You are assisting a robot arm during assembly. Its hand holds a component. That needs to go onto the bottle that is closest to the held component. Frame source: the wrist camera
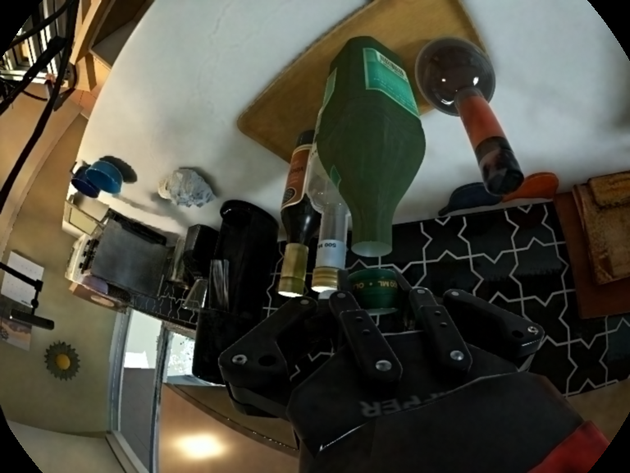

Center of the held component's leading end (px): (371, 275)
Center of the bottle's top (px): (371, 249)
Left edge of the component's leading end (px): (346, 277)
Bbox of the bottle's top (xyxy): [351, 240, 392, 256]
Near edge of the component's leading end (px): (371, 268)
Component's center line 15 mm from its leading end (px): (373, 299)
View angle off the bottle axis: 67°
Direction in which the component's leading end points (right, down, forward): [0.00, -0.90, 0.44]
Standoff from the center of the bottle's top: 1.4 cm
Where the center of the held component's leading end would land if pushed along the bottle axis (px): (372, 255)
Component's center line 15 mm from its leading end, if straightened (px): (370, 299)
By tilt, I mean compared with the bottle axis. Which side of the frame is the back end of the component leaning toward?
Right
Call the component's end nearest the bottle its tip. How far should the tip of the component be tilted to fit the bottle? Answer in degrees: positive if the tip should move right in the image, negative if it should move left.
+7°
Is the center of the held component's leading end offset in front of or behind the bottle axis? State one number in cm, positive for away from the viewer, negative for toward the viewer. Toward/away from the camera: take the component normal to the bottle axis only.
0.9
